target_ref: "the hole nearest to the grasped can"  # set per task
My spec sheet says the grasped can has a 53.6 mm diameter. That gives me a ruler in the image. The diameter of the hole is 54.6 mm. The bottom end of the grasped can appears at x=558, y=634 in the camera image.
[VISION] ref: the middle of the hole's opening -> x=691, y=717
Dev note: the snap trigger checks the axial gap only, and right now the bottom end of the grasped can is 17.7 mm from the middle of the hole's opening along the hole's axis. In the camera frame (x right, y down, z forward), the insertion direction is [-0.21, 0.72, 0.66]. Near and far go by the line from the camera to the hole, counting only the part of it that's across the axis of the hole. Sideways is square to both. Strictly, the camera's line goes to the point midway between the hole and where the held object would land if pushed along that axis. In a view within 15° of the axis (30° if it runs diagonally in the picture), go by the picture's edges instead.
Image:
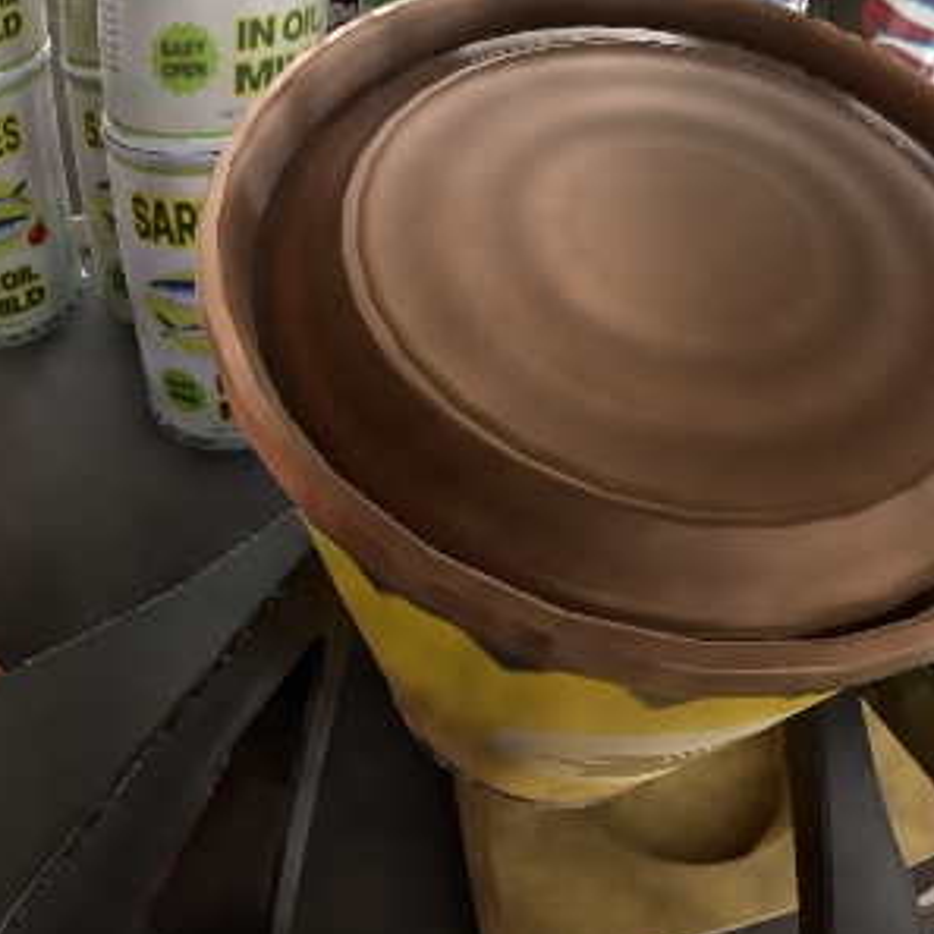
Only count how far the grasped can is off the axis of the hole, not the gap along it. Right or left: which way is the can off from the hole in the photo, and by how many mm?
Left, 26 mm
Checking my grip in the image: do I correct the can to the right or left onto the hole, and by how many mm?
Right, 26 mm
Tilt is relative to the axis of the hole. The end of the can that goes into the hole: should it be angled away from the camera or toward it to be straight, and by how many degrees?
Toward the camera, 13.7°
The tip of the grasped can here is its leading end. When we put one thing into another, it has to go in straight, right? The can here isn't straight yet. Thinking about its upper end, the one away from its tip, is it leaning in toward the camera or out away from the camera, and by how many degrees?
In toward the camera, 13.7 degrees.
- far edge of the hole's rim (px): x=745, y=610
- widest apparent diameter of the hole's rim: 300 px
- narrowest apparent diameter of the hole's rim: 262 px
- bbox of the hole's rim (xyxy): [538, 589, 828, 863]
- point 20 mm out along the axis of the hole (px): x=732, y=667
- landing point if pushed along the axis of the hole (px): x=539, y=682
